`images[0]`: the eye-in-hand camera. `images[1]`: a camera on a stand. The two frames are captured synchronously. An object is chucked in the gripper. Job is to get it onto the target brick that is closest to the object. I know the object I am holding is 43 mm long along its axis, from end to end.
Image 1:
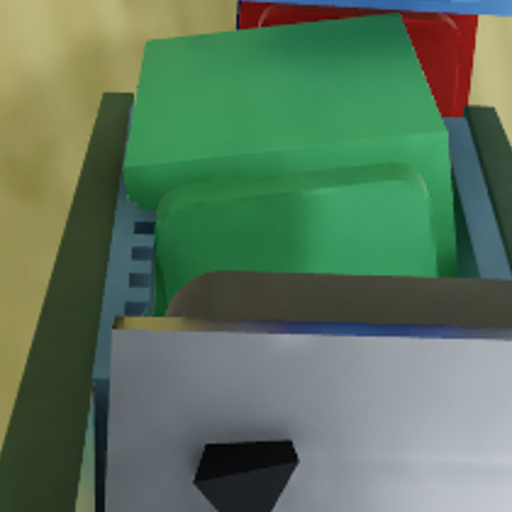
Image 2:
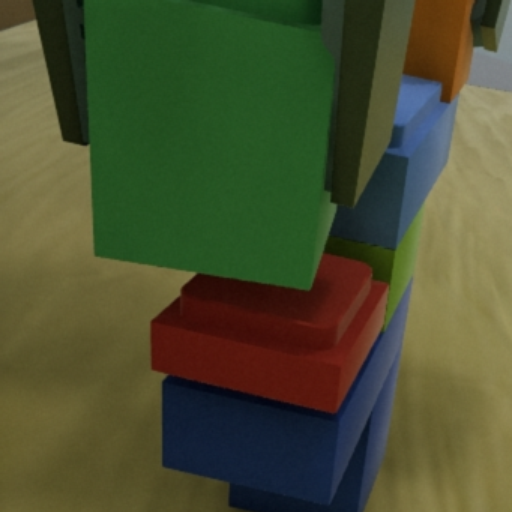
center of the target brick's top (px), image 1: (354, 113)
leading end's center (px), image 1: (285, 144)
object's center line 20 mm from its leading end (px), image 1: (292, 213)
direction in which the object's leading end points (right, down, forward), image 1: [-0.03, -0.26, 0.97]
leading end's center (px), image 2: (229, 231)
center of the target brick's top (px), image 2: (283, 276)
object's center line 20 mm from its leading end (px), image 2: (235, 116)
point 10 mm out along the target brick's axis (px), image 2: (287, 224)
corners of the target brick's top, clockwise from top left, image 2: (171, 292), (241, 232), (377, 263), (334, 330)
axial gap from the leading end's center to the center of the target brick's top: 7 mm
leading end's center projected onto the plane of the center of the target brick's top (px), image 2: (228, 270)
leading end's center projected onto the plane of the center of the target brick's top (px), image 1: (284, 123)

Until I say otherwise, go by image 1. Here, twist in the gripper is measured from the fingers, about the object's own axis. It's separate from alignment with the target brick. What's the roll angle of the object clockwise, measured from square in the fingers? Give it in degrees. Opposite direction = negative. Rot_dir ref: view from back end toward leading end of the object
-8.8

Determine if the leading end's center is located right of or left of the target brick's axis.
left

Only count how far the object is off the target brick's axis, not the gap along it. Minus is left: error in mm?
-9 mm

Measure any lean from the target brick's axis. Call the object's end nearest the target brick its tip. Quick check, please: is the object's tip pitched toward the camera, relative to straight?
Yes

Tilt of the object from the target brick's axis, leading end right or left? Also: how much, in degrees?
1.0 deg left

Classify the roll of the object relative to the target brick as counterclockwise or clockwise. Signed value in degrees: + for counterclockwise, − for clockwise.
+10.3

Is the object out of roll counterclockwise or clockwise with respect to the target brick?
counterclockwise
